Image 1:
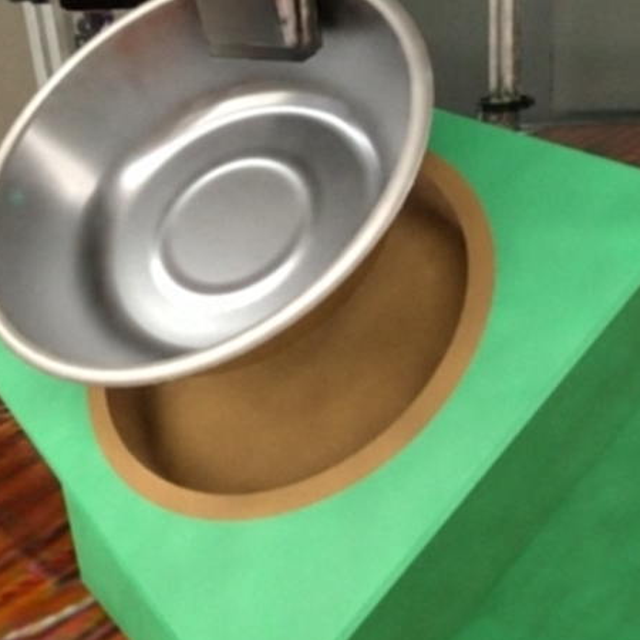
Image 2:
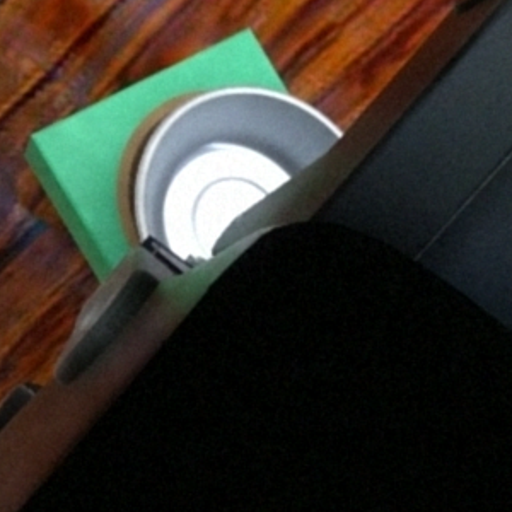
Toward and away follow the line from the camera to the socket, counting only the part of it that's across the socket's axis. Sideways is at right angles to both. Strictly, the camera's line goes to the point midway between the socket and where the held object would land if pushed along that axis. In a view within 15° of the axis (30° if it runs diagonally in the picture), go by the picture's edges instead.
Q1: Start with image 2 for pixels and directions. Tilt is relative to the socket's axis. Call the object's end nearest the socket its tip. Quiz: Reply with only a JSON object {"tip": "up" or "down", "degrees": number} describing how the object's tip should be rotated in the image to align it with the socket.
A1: {"tip": "up", "degrees": 7}
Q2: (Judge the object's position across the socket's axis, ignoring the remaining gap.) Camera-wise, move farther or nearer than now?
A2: Farther
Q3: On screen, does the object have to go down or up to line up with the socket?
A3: Up
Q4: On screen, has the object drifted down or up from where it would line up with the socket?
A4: Down
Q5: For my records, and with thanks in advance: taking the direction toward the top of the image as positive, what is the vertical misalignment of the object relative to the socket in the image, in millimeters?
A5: -10.2 mm
